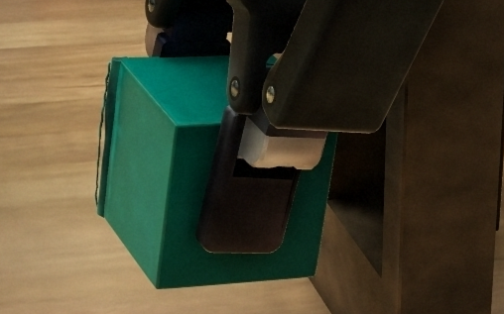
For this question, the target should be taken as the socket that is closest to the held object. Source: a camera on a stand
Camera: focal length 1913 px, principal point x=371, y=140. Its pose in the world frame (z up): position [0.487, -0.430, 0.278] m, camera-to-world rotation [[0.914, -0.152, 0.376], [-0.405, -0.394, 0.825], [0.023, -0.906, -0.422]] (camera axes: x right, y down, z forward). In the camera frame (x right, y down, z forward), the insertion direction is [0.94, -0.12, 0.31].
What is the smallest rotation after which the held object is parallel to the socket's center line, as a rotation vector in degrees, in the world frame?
[-1, -8, -6]
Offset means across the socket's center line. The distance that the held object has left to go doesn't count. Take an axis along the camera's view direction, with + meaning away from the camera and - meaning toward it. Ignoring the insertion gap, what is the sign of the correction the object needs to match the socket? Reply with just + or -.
+
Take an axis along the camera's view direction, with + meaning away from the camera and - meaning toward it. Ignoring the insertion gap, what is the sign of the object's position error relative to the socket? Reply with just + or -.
-
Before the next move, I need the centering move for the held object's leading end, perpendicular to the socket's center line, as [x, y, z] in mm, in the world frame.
[0.1, 1.5, -2.2]
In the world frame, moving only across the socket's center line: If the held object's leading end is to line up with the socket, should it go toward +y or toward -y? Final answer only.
+y
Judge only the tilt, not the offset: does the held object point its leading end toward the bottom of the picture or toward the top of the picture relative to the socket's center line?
Down
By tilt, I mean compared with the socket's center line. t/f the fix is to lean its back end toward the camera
false
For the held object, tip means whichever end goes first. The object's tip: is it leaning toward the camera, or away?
away
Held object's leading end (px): x=293, y=162
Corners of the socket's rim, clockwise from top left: x=328, y=45, x=386, y=114, x=381, y=279, x=325, y=201
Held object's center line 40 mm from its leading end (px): x=150, y=170
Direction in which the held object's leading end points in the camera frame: [0.89, -0.04, 0.45]
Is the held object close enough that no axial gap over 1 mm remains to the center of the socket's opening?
No
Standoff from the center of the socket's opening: 17 mm
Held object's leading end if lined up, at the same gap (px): x=292, y=168
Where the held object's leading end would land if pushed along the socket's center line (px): x=356, y=154
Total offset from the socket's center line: 3 mm
